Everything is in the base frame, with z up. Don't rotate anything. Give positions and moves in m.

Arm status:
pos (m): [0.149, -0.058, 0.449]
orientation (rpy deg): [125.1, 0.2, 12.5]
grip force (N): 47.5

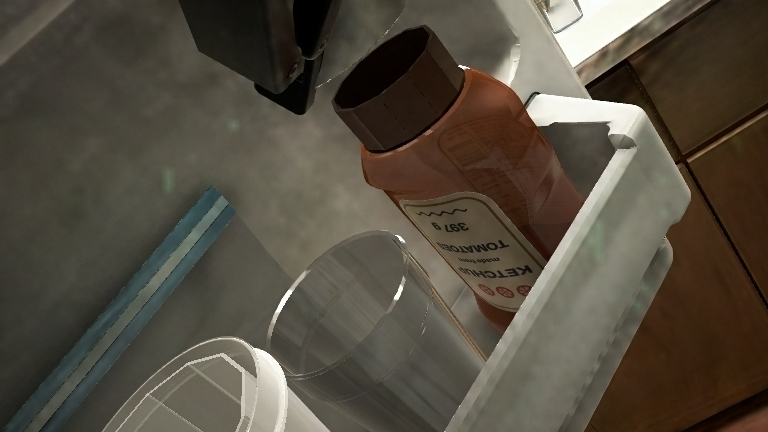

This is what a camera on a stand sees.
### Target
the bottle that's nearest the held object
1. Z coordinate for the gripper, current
0.449 m
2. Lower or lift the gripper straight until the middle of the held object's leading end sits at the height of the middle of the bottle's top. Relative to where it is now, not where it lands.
[0.000, 0.000, -0.015]
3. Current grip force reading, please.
47.5 N
